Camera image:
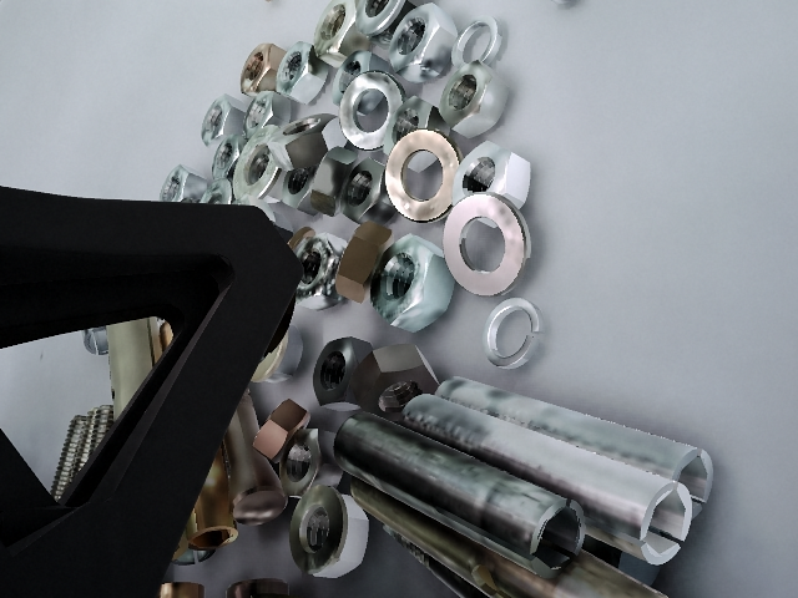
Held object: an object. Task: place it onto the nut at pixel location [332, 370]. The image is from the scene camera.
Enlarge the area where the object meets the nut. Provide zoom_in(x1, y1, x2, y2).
zoom_in(230, 200, 450, 420)
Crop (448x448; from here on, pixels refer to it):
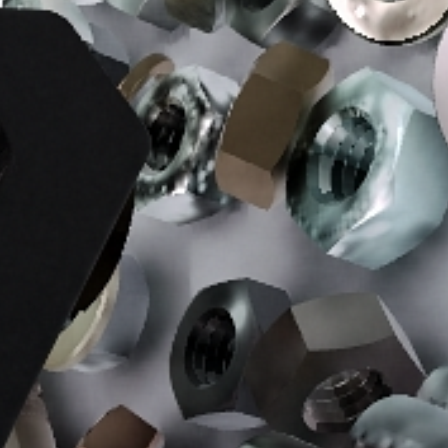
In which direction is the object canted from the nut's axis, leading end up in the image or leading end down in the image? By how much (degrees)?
Up, 4°
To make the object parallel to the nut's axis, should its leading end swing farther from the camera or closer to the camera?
Farther
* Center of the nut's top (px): (209, 347)
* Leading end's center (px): (95, 222)
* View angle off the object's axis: 65°
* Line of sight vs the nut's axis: 54°
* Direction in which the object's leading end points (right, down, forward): [0.81, 0.22, 0.54]
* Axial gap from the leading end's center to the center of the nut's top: 15.9 mm
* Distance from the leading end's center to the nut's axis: 7.6 mm
